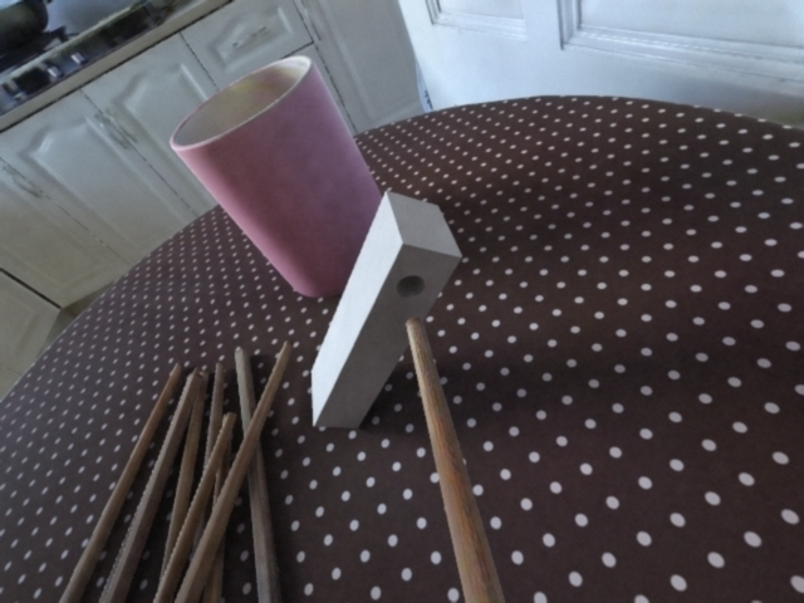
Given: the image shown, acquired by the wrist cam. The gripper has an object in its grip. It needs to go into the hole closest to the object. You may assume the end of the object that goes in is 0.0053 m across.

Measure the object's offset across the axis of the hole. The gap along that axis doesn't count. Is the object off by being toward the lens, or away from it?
Toward the lens, 1.8 mm.
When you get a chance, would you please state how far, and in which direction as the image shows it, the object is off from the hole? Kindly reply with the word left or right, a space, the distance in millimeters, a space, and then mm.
left 2.0 mm
